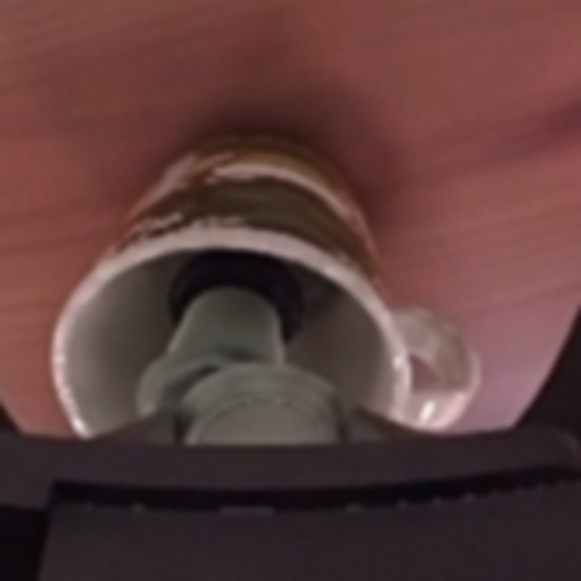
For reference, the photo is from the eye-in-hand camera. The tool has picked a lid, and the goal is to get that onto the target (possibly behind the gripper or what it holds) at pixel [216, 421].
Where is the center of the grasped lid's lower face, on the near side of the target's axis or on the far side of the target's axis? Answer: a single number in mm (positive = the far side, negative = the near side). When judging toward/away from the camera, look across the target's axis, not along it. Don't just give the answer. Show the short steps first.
Leading end at (262, 437), target at (216, 421)
Gap along the axis ≈ 7.9 mm
Pushed straight on, it lands at (264, 413)
Its miss has a component of 12.9 px to the near side
Scale that way ≈ 3.44 px/mm
Offset = 12.9 / 3.44 = 3.8 mm
Answer: -3.8
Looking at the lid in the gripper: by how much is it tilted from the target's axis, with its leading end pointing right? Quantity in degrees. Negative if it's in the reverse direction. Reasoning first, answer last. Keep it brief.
Leading end at (262, 437)
10 mm back along its center line: (263, 464)
If it were straight, that would be at (259, 470)
The difference has a component of 2.5 px right
At about 5.31 px/mm, that's 2.5 / 5.31 = 0.5 mm
Its rear end leans asin(0.5 / 10) = 3° that way, so its leading end points left
Answer: -3
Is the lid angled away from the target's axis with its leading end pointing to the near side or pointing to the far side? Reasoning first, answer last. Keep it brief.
Leading end at (262, 437)
10 mm back along its center line: (263, 464)
If it were straight, that would be at (259, 470)
The difference has a component of 6.0 px to the near side
At about 3.58 px/mm, that's 6.0 / 3.58 = 1.7 mm
Its rear end leans asin(1.7 / 10) = 10° that way, so its leading end points to the far side
Answer: Far side
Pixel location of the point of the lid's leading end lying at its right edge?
(351, 443)
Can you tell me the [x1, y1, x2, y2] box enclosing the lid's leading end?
[172, 361, 352, 505]
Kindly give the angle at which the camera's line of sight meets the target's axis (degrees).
41
